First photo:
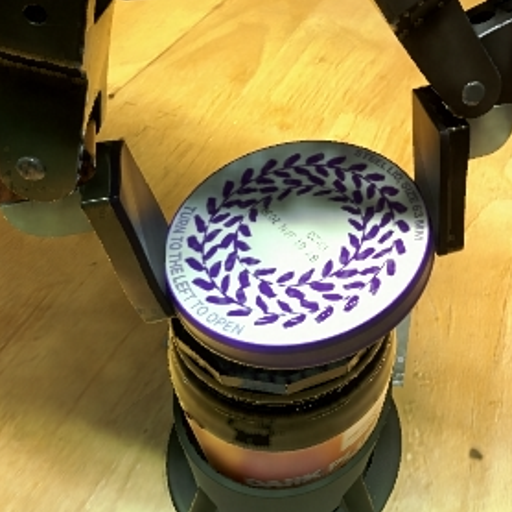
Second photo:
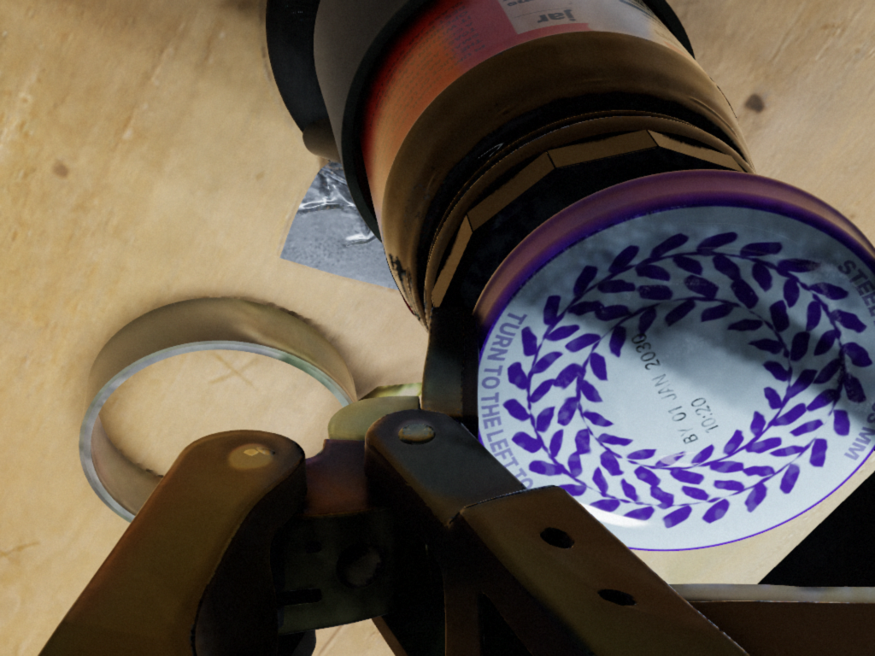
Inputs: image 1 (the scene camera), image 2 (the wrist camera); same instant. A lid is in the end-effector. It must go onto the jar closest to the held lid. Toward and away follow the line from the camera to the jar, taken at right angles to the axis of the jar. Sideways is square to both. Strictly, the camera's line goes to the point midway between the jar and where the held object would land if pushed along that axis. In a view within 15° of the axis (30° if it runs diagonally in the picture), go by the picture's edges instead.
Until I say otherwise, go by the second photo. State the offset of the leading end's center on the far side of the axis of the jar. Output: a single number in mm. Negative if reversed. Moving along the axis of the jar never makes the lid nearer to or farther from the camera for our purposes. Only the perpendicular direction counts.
+3.1

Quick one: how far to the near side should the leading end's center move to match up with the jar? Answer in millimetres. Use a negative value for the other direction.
+3.1

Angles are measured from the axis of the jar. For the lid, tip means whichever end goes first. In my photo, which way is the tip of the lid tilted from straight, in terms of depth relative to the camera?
Away from the camera

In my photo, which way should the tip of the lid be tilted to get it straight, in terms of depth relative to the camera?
Toward the camera

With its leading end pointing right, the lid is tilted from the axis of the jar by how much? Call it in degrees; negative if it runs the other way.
+6.6

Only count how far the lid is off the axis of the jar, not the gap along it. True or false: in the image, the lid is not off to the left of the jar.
True

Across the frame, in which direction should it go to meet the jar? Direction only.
left
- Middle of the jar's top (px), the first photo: (284, 277)
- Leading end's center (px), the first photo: (304, 246)
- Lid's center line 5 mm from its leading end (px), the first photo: (300, 234)
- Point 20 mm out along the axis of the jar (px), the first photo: (281, 232)
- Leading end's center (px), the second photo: (676, 365)
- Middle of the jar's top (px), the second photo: (617, 314)
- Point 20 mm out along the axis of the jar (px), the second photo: (655, 390)
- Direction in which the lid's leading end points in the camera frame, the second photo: [0.01, -0.54, 0.84]
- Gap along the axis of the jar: 13.9 mm
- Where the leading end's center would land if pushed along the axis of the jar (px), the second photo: (648, 314)
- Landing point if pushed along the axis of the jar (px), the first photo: (304, 277)
